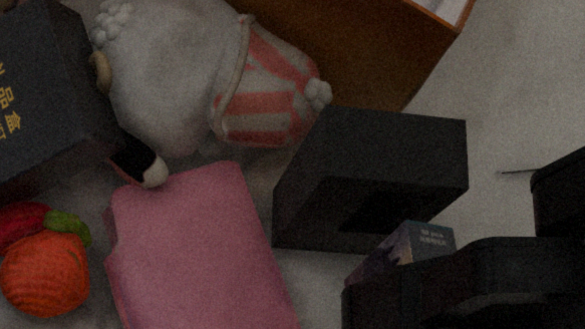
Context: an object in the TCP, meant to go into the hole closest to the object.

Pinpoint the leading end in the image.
(395, 254)
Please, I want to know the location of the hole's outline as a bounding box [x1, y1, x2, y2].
[337, 190, 437, 235]
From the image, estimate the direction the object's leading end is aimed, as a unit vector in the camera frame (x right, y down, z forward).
[-0.07, -0.82, 0.57]
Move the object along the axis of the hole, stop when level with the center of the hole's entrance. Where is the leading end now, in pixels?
(395, 214)
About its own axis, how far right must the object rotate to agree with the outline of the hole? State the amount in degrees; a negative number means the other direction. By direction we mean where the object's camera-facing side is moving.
-13
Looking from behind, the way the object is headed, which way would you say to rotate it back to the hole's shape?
Counterclockwise.
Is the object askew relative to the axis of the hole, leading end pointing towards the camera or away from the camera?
Away
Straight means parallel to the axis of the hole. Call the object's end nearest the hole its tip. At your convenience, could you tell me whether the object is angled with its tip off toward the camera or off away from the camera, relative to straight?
Away
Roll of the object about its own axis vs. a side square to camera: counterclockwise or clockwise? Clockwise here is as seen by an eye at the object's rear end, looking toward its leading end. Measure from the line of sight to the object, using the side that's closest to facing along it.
Clockwise
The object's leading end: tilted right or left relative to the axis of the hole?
Left
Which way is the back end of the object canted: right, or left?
It's canted right.
